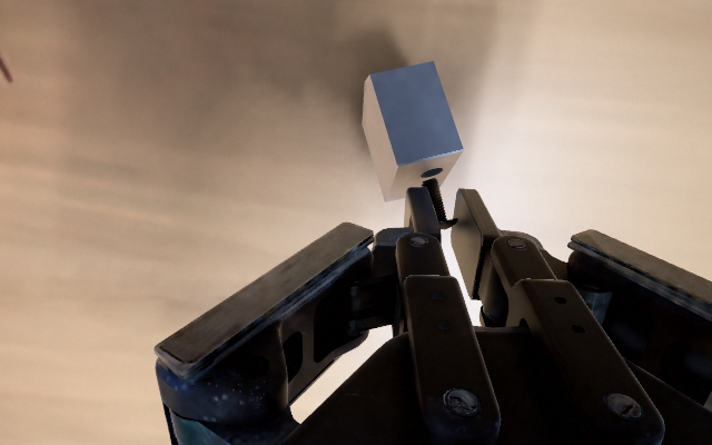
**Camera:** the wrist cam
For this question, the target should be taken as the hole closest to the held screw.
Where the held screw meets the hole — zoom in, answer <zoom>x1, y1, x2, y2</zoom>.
<zoom>370, 150, 490, 270</zoom>
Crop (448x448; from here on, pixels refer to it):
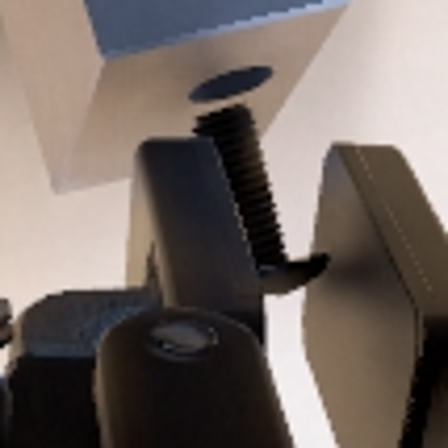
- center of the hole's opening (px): x=231, y=84
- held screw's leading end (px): x=219, y=108
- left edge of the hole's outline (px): x=188, y=98
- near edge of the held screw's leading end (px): x=218, y=106
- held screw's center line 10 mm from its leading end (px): x=244, y=211
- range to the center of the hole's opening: 17.8 cm
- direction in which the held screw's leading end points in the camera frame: [-0.23, -0.97, 0.01]
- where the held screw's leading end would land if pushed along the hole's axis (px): x=209, y=78
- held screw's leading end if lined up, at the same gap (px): x=240, y=114
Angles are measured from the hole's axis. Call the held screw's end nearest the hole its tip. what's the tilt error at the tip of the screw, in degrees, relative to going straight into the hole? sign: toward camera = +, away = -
+12°
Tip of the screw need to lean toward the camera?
No
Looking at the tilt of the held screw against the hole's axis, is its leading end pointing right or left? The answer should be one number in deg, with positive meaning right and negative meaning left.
4
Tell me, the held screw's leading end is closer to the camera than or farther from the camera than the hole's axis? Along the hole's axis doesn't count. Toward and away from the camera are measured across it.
closer
